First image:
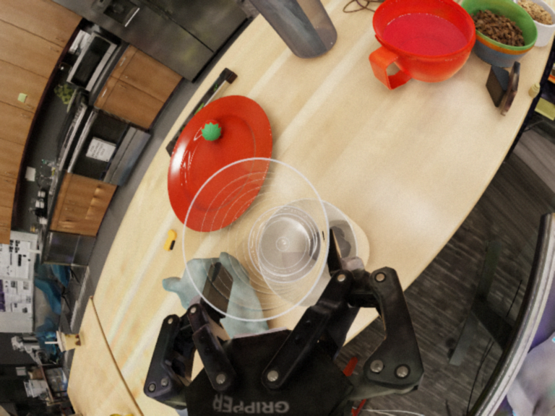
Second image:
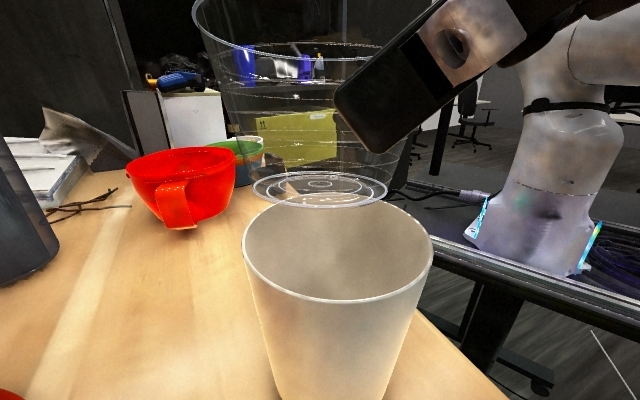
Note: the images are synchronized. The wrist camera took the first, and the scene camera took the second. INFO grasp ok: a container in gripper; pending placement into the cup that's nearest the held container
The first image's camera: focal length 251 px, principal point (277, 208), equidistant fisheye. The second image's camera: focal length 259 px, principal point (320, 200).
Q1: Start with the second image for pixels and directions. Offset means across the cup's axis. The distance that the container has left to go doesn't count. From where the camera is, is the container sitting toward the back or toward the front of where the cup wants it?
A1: front
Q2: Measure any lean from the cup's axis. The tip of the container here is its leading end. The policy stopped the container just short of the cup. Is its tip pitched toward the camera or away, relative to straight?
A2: Its tip is pitched toward the camera.
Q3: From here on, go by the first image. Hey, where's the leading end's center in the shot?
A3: (284, 244)
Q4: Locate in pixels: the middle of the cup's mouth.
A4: (303, 252)
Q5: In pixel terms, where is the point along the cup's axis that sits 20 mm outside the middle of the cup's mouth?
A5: (293, 252)
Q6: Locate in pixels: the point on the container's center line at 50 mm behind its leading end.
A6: (257, 239)
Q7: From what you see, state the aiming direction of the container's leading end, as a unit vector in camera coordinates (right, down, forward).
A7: [0.37, 0.19, 0.91]
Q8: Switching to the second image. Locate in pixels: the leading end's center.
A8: (320, 191)
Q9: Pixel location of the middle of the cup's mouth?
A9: (335, 230)
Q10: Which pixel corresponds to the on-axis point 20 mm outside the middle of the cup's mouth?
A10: (336, 197)
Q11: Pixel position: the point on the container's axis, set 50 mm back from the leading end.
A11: (322, 77)
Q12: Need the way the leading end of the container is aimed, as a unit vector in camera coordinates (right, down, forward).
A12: [-0.01, 0.95, 0.30]
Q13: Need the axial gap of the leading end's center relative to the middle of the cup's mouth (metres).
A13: 0.0248 m
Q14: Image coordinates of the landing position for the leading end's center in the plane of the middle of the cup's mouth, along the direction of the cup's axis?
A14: (320, 234)
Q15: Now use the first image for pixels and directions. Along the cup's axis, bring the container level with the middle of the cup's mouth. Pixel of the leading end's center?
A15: (297, 244)
